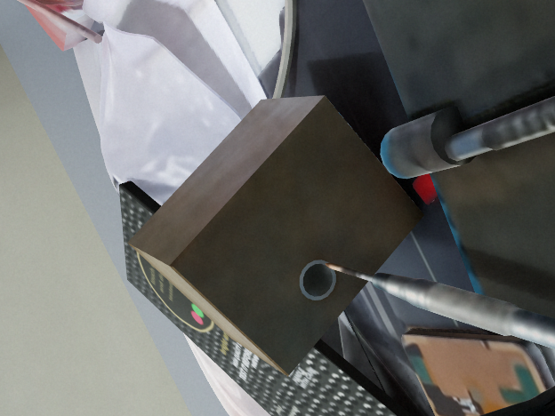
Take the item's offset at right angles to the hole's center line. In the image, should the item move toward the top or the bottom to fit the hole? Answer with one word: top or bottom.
bottom
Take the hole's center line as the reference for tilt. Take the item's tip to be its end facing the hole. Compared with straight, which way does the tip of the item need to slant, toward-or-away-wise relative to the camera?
Away from the camera
